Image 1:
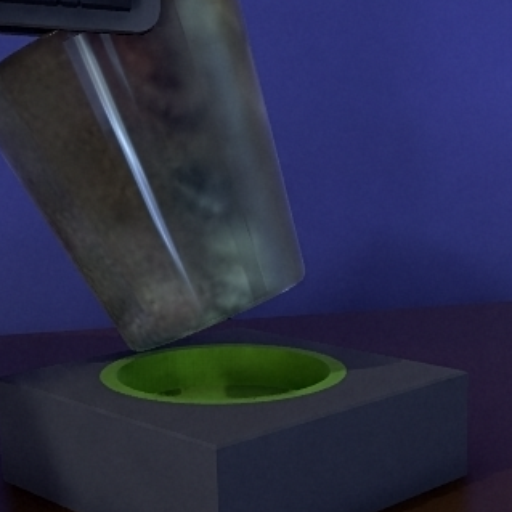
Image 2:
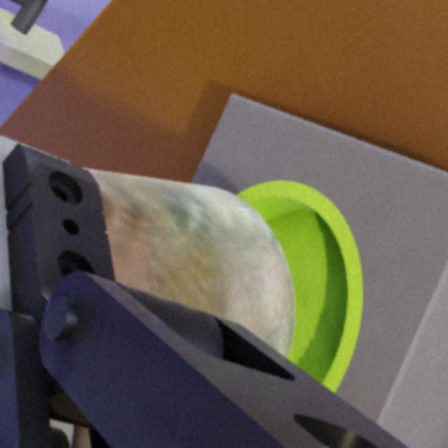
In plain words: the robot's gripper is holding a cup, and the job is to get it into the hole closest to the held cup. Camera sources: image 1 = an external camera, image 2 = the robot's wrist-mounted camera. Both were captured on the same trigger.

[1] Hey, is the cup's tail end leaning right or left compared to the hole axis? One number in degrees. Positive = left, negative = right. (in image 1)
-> 21.8
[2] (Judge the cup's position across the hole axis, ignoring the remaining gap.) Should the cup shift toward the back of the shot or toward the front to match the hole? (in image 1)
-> Toward the back
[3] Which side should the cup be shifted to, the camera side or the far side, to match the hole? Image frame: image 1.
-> The far side, 1.2 mm.
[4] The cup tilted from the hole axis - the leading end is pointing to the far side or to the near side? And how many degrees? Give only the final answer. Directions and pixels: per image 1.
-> near side, 7.2 degrees
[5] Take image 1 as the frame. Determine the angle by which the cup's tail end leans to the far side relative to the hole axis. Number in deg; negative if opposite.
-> 7.2
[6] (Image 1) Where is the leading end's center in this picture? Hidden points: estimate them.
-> (220, 315)
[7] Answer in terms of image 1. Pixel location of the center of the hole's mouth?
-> (223, 370)
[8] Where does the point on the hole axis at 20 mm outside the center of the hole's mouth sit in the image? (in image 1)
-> (220, 297)
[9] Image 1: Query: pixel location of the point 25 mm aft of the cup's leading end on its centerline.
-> (181, 228)
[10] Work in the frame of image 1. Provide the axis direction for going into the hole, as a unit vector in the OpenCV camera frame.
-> [0.02, 0.97, 0.23]
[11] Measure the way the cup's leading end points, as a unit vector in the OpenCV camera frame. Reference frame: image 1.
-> [0.40, 0.91, 0.13]
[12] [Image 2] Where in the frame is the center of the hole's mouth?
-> (253, 310)
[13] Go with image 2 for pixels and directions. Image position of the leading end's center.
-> (214, 294)
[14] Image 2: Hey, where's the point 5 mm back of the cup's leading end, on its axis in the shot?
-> (200, 298)
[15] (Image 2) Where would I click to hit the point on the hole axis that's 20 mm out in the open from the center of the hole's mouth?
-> (197, 290)
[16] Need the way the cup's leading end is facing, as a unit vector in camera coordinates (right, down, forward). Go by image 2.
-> [0.75, 0.01, 0.66]
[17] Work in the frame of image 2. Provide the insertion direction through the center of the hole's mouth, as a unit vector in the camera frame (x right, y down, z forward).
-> [0.78, 0.38, 0.50]
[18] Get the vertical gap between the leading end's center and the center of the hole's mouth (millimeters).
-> 15.4 mm
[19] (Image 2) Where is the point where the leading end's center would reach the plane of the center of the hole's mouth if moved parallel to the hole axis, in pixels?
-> (257, 309)
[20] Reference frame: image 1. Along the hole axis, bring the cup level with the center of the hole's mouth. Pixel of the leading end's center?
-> (222, 371)
